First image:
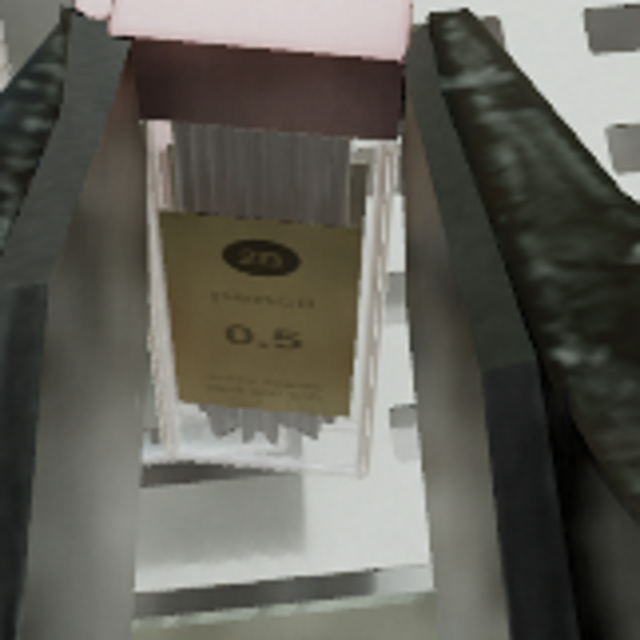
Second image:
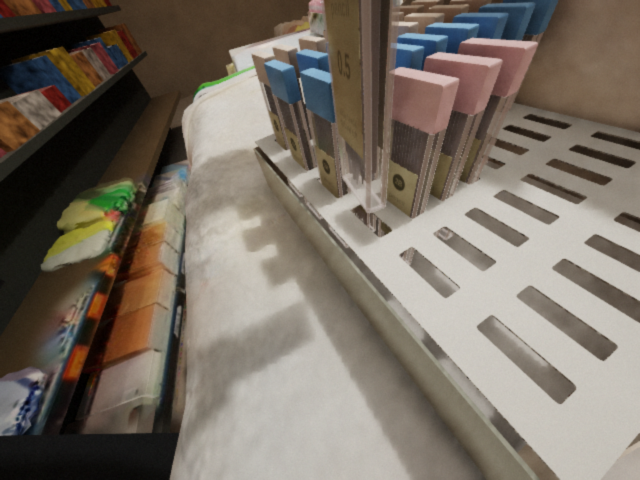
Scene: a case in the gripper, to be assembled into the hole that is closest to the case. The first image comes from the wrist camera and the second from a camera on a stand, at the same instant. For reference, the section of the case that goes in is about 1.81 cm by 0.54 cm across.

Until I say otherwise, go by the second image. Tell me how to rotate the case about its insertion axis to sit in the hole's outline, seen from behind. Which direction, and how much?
Counterclockwise, 12 degrees
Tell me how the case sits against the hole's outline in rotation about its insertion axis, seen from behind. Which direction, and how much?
Clockwise, 12 degrees
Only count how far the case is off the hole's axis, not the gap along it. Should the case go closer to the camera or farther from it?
Farther
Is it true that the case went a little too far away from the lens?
No
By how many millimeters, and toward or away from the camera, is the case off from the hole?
7.7 mm toward the camera.
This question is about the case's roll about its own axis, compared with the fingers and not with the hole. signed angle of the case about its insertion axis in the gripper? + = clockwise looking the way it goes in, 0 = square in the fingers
+7°
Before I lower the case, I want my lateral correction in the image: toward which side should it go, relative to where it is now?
The right.
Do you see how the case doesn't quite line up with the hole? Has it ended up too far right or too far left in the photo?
It's ended up too far left.
